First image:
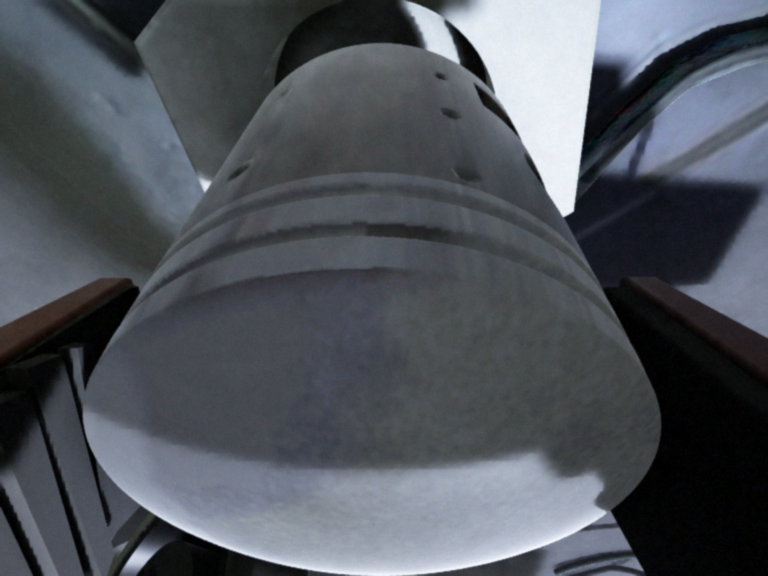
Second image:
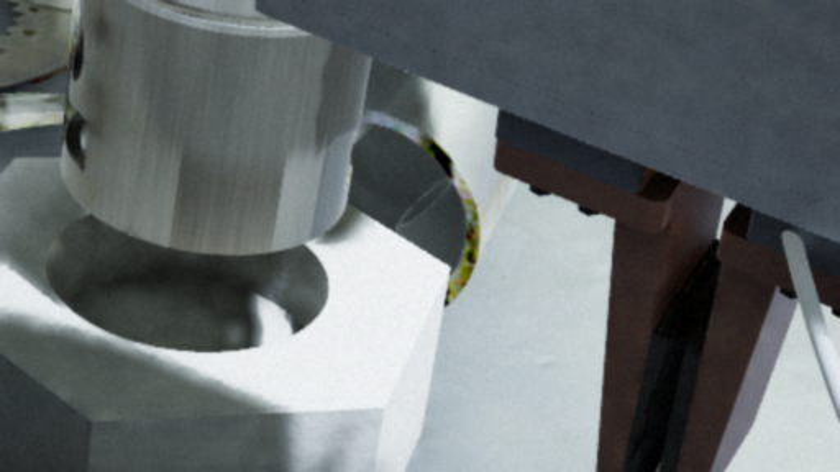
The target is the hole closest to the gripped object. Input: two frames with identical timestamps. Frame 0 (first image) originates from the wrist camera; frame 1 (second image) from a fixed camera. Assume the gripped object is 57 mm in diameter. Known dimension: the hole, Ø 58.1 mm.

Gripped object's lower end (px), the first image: [382, 195]
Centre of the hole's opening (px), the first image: [376, 136]
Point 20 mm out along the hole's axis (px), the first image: [372, 175]
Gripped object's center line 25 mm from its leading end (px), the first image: [379, 271]
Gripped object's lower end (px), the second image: [205, 179]
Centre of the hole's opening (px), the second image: [188, 273]
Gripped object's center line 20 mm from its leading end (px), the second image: [217, 91]
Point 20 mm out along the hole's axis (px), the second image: [198, 188]
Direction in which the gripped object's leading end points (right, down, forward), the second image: [-0.17, 0.85, 0.50]
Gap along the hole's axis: 24.2 mm
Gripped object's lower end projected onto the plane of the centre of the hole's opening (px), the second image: [193, 281]
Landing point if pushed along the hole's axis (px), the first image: [386, 146]
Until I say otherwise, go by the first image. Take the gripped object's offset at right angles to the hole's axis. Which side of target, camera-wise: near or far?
Far.
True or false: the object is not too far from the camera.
False
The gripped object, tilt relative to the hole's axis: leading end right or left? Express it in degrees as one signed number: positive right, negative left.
-1
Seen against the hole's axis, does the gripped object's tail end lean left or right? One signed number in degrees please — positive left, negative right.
-1
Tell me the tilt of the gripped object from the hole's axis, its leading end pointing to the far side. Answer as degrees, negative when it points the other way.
0
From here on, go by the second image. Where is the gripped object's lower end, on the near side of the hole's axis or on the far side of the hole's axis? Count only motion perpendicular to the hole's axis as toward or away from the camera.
Near side
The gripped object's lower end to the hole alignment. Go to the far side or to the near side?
Far side
